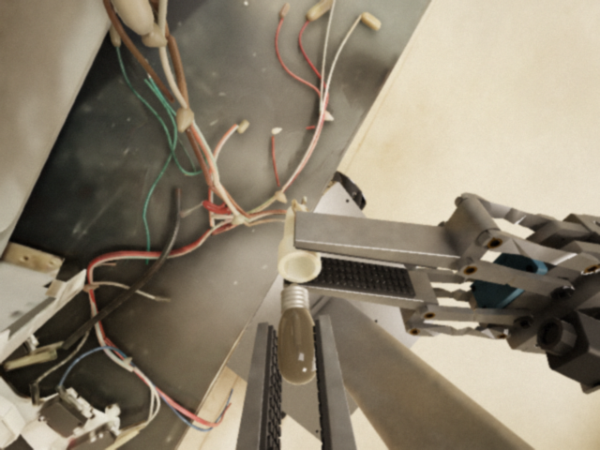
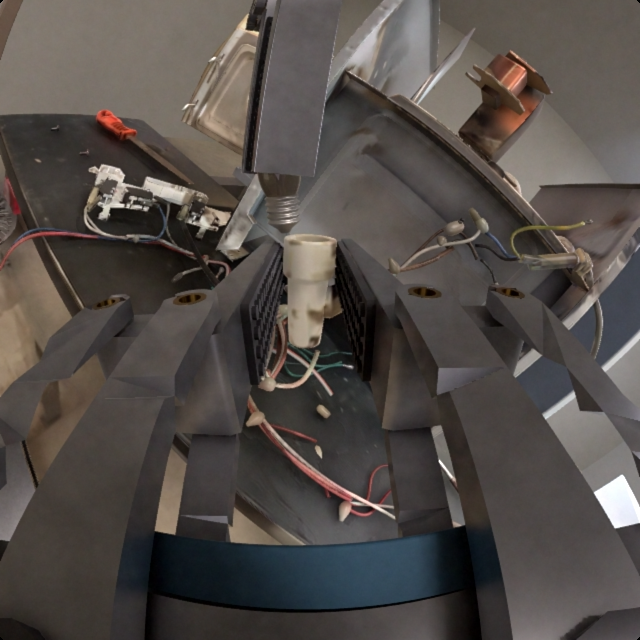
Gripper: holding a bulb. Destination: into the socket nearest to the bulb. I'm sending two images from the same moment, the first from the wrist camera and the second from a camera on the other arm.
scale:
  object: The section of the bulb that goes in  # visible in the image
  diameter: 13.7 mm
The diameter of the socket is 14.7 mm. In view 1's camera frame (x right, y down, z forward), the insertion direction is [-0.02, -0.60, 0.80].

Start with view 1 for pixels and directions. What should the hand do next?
Swing the bulb's rear end 3 degrees left and 9 degrees toward the camera, pivoting on its leading end. Move the bulb 2.8 mm right and 10.0 mm toward the camera. Then slide it straight in.
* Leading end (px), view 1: (293, 284)
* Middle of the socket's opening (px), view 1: (299, 268)
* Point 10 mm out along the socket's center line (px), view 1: (299, 284)
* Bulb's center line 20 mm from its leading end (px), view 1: (296, 322)
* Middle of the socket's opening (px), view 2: (310, 238)
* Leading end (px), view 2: (285, 232)
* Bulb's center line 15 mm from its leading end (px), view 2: (281, 196)
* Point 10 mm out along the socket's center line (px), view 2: (312, 213)
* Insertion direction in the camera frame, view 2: [-0.07, 0.91, 0.42]
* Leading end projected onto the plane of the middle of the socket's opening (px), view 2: (285, 236)
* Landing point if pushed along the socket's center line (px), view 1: (293, 282)

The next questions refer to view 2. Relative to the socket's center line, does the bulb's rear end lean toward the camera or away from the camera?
Toward

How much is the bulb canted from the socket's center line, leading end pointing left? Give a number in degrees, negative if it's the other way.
-8

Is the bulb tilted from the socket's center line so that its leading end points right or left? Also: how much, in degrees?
8 degrees right
